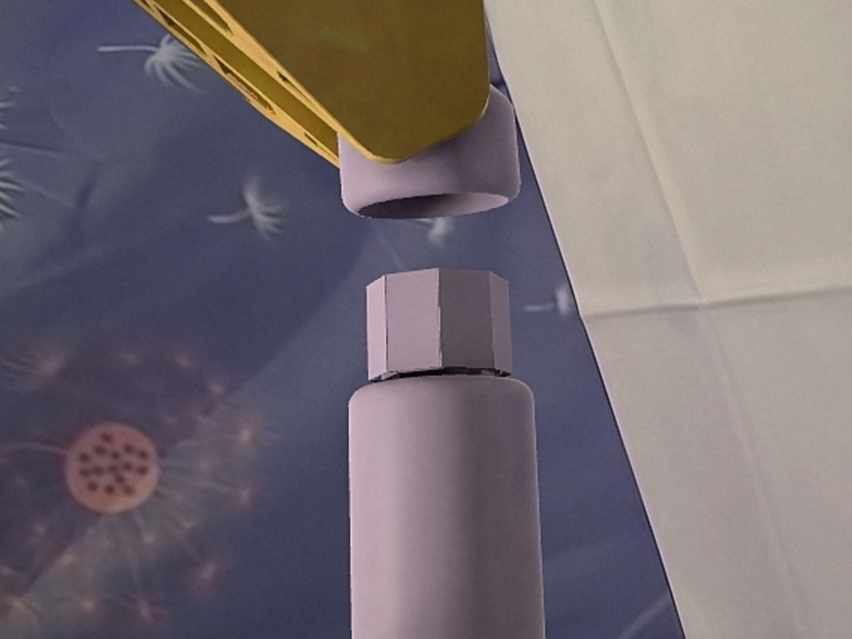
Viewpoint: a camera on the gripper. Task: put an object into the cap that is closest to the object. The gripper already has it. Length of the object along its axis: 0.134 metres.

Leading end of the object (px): (437, 283)
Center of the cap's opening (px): (433, 206)
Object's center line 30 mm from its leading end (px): (445, 540)
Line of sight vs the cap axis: 81 degrees
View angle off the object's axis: 78 degrees
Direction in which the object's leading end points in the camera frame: [-0.05, -0.96, 0.26]
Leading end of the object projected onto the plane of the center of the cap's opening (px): (431, 205)
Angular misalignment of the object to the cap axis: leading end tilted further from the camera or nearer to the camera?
Further
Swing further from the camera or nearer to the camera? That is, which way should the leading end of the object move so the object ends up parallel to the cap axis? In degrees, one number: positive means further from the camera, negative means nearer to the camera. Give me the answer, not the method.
-7
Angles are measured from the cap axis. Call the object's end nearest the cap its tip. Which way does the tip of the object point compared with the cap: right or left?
Right
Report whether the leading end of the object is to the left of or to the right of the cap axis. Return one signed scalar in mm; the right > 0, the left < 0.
0
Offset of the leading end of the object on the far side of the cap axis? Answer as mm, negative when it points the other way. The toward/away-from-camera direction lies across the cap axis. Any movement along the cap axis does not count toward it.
-1
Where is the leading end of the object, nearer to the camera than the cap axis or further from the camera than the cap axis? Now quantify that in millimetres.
Nearer, 1 mm
